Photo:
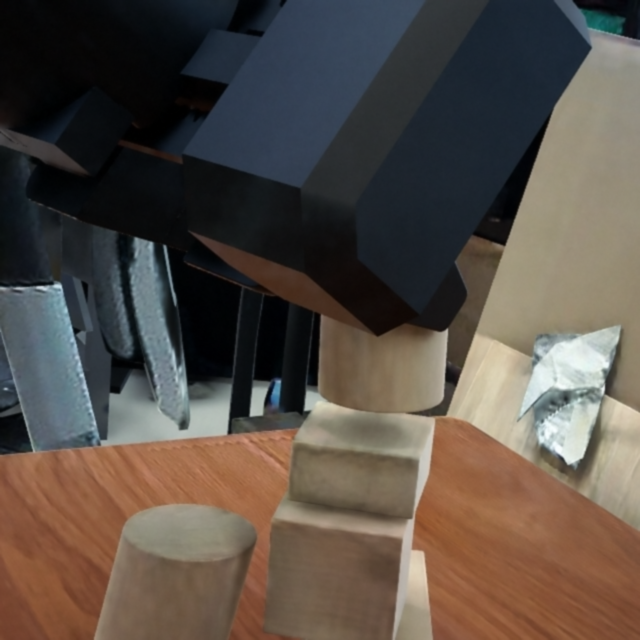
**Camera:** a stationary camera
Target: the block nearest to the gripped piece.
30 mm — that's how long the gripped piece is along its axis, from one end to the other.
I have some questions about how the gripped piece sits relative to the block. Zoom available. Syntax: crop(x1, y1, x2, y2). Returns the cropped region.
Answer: crop(230, 270, 520, 560)
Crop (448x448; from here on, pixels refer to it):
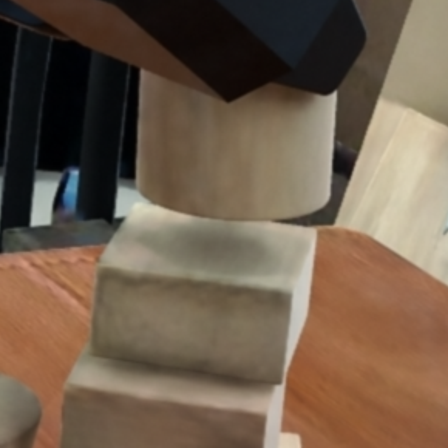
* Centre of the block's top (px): x=210, y=243
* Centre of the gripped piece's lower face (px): x=232, y=192
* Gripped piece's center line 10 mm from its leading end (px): x=236, y=127
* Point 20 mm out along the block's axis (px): x=223, y=116
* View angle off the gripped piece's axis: 72.8°
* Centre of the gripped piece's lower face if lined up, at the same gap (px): x=215, y=192
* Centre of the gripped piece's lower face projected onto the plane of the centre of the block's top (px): x=227, y=243
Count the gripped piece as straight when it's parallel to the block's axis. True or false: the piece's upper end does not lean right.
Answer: true
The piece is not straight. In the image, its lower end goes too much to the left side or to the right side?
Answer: right
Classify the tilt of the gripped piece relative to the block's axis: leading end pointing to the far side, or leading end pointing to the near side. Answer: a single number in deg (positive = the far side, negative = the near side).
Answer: -1.1
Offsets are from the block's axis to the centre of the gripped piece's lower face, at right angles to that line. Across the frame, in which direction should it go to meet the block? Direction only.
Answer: left
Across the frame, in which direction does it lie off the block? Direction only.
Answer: right
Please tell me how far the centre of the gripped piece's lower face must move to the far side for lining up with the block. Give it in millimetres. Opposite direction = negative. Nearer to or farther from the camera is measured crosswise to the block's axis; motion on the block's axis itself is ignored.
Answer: -1
